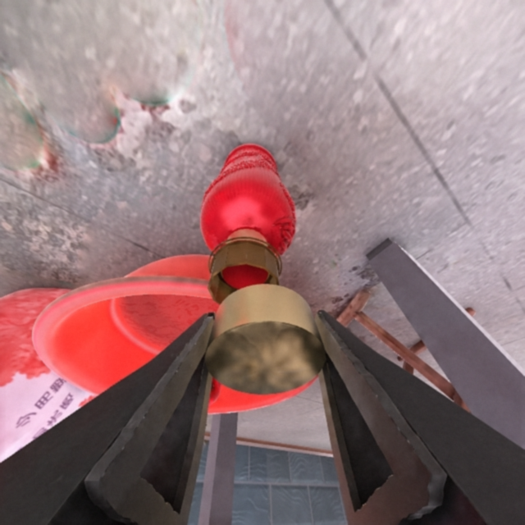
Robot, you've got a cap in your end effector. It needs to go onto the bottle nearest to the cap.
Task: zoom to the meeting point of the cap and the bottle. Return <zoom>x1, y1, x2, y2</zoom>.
<zoom>160, 210, 370, 420</zoom>
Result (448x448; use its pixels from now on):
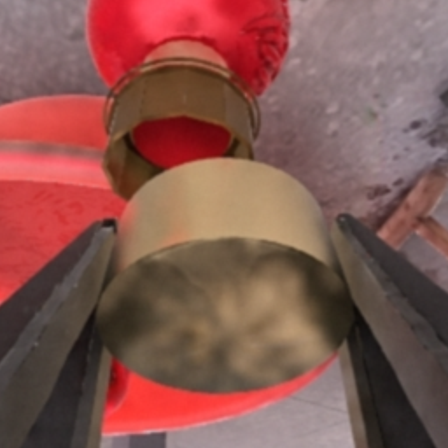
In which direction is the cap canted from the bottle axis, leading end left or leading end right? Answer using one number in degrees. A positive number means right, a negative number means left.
1
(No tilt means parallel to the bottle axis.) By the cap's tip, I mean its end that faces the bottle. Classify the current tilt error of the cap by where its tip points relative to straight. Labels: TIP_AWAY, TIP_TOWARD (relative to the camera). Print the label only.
TIP_AWAY
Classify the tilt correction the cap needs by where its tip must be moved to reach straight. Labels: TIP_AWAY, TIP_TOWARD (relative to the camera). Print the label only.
TIP_TOWARD
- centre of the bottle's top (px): (180, 171)
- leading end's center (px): (222, 238)
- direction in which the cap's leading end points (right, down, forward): [-0.02, -0.51, 0.86]
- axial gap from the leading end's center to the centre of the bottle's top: 22.0 mm
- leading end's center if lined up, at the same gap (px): (176, 240)
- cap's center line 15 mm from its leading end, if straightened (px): (224, 301)
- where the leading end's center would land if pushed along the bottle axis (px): (219, 169)
